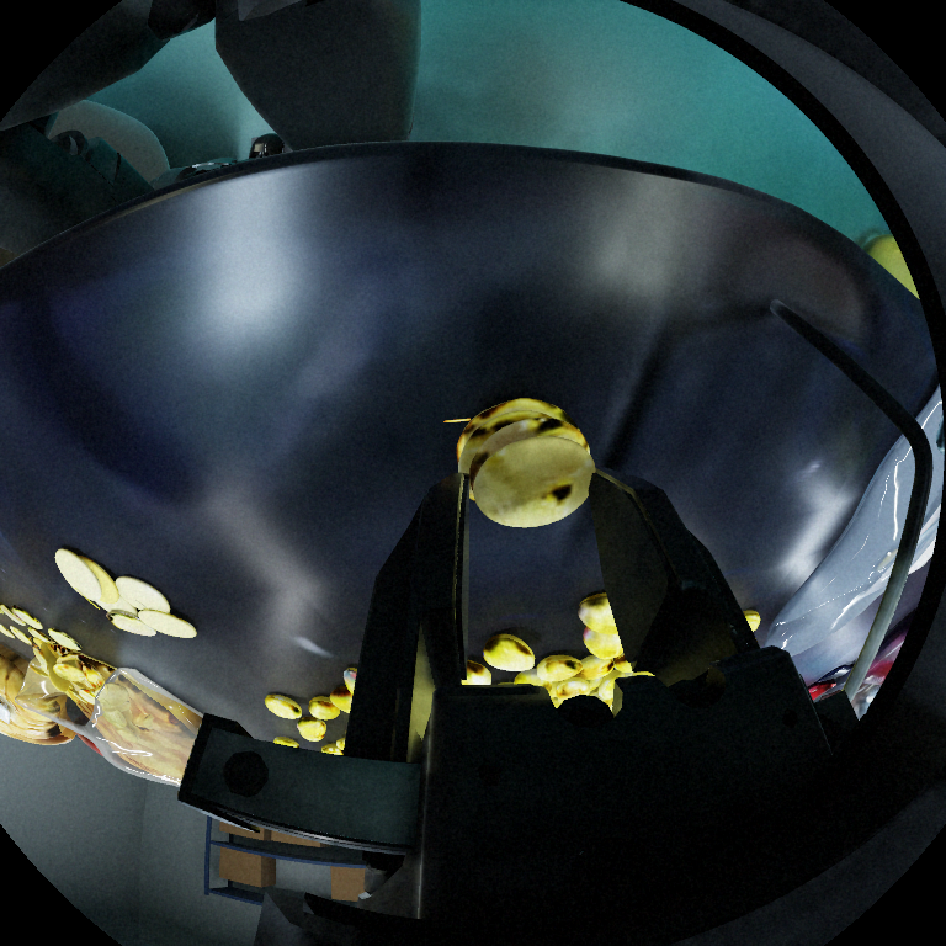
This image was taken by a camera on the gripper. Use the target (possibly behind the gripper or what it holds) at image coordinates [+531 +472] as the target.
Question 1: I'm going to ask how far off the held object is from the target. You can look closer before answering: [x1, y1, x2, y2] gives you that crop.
[420, 340, 660, 580]
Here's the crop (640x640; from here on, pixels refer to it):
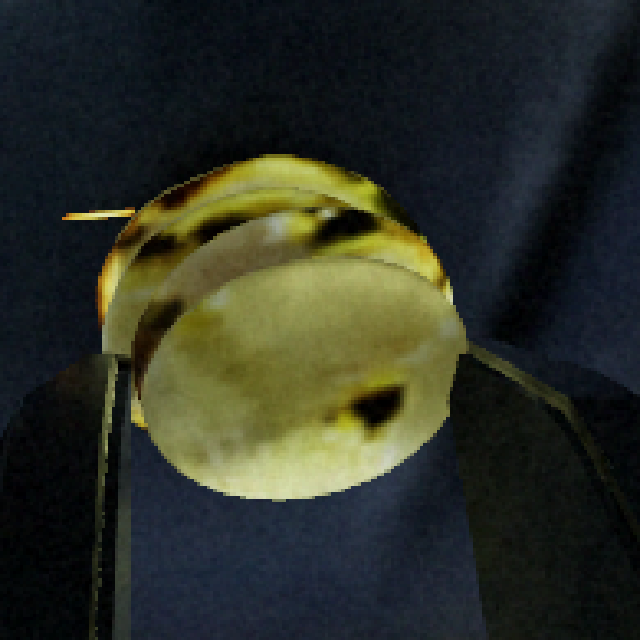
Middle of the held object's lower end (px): x=304, y=374
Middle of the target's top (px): x=296, y=353
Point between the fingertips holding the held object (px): x=300, y=363
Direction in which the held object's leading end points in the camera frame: [-0.10, -0.70, 0.71]
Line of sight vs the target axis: 42 degrees
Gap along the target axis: 2.8 mm
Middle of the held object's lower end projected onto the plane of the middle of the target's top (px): x=298, y=356

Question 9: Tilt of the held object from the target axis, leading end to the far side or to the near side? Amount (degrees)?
4 degrees to the near side

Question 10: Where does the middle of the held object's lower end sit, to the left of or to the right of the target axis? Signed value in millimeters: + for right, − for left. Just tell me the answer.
0.1

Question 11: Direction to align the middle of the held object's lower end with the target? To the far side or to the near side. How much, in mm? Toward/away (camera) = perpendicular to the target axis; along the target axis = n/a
0.4 mm to the near side
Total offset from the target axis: 0.4 mm
